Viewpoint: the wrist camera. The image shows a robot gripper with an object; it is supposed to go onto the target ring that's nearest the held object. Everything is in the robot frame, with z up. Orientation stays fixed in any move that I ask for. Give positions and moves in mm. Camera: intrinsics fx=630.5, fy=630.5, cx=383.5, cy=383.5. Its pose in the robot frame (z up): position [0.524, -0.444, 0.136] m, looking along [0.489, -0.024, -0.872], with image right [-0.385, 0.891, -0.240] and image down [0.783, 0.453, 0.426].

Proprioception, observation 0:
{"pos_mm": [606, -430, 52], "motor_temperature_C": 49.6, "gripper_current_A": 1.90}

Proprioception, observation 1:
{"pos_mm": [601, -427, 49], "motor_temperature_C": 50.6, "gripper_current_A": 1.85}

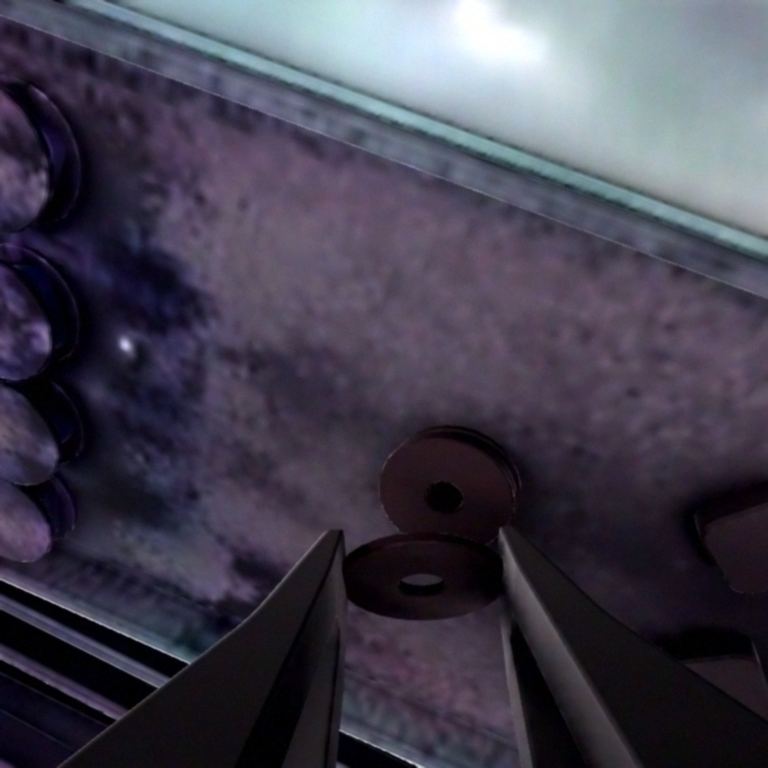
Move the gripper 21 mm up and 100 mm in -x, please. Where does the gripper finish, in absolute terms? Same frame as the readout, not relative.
[501, -427, 70]
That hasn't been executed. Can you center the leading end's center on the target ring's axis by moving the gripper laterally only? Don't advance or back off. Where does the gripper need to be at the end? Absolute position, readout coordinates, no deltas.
[603, -426, 49]
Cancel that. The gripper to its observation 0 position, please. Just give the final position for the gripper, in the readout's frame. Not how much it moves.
[606, -430, 52]
